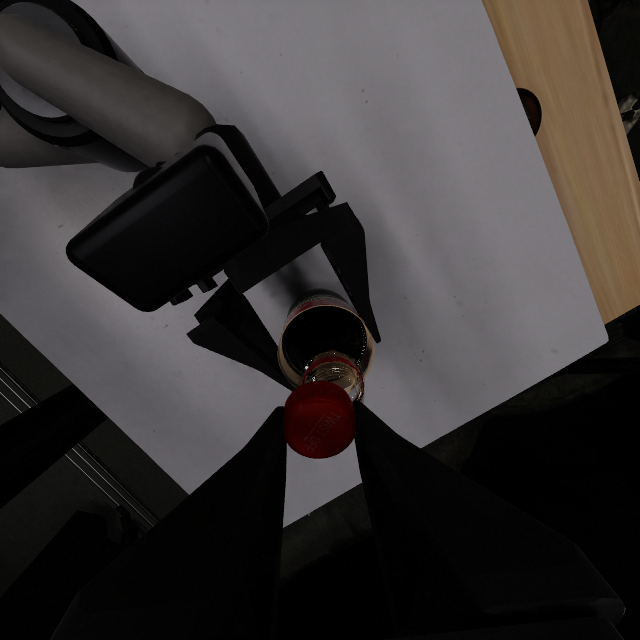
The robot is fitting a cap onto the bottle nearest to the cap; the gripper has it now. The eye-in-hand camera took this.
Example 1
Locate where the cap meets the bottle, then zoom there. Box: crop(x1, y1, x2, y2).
crop(250, 320, 430, 500)
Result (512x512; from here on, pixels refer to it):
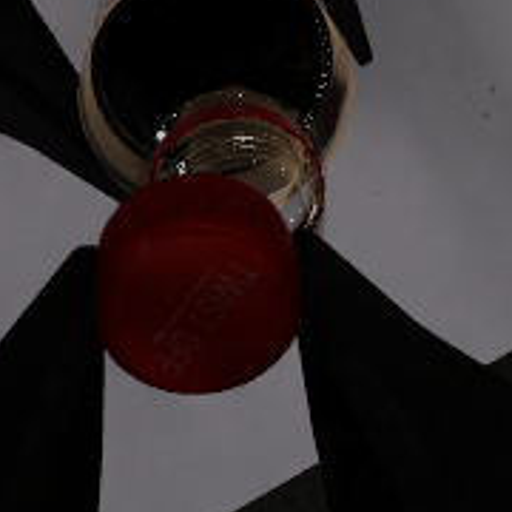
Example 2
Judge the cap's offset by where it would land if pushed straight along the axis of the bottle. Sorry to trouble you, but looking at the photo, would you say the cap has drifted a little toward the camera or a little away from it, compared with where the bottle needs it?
away
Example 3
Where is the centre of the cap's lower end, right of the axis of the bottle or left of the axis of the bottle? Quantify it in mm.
Left, 7.6 mm
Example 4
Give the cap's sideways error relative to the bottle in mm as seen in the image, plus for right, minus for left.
-7.6 mm
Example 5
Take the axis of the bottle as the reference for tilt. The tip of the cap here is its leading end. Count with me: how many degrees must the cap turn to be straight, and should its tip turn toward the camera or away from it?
2 degrees, away from the camera.
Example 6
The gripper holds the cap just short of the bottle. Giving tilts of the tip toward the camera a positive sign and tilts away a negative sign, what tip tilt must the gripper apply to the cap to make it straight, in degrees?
-2°
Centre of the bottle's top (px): (243, 234)
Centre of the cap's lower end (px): (195, 258)
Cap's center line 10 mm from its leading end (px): (199, 302)
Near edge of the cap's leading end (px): (182, 171)
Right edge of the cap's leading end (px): (292, 244)
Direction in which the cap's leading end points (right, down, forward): [-0.06, -0.29, 0.96]
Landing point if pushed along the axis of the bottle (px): (195, 253)
